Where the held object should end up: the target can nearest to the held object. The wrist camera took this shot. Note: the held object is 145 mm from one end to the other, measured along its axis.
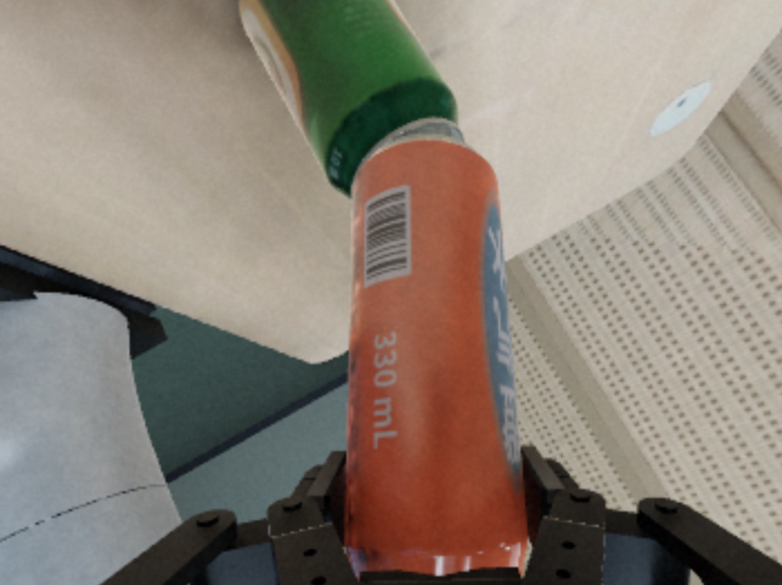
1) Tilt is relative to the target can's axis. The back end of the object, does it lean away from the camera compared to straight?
No

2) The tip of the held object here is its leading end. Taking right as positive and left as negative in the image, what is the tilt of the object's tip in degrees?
24.0°

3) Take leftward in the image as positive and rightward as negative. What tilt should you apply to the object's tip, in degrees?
24.0°

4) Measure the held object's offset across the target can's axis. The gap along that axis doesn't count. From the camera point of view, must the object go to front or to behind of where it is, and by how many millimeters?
To behind, 15.8 mm

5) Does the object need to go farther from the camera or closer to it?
Farther from the camera, by 15.8 mm.
